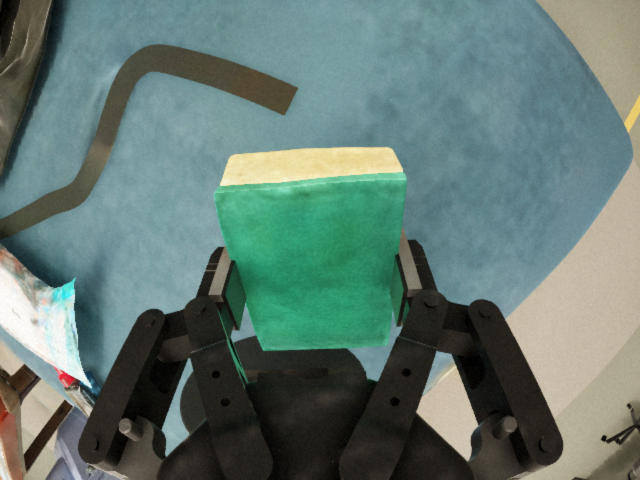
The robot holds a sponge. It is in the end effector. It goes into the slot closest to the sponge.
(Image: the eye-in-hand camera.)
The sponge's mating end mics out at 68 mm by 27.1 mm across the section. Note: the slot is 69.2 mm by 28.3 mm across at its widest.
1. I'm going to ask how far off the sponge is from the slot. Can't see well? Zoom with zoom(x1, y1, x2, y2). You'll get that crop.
zoom(130, 90, 520, 480)
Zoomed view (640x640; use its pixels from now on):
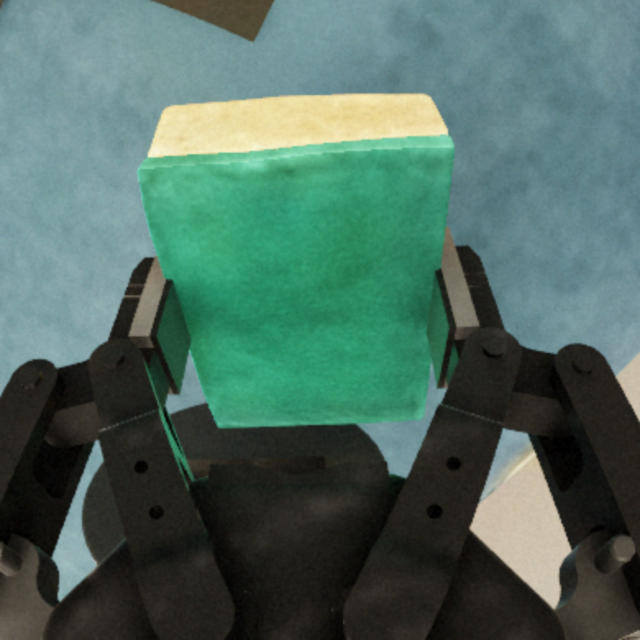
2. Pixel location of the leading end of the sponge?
(318, 395)
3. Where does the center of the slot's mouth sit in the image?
(231, 484)
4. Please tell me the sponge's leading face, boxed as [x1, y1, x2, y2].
[216, 359, 422, 430]
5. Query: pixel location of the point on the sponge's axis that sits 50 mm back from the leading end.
(307, 290)
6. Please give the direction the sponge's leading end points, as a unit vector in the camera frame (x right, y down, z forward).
[0.07, 0.76, 0.64]
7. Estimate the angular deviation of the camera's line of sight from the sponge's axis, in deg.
34°
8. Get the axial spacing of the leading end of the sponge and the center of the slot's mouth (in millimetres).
32.3 mm
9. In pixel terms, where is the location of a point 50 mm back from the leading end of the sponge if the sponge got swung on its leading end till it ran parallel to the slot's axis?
(304, 257)
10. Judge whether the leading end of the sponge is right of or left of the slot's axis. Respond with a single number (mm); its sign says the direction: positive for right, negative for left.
35.2
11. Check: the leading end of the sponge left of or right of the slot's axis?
right
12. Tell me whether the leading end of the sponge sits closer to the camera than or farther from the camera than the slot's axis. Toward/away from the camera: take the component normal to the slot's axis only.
farther
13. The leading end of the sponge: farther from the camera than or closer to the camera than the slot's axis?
farther
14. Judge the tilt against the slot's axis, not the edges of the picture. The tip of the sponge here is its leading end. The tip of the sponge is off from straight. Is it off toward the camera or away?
away
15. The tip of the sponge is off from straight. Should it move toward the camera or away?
toward
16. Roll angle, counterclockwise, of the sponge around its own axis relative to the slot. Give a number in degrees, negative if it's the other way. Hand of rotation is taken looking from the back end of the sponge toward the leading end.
-1
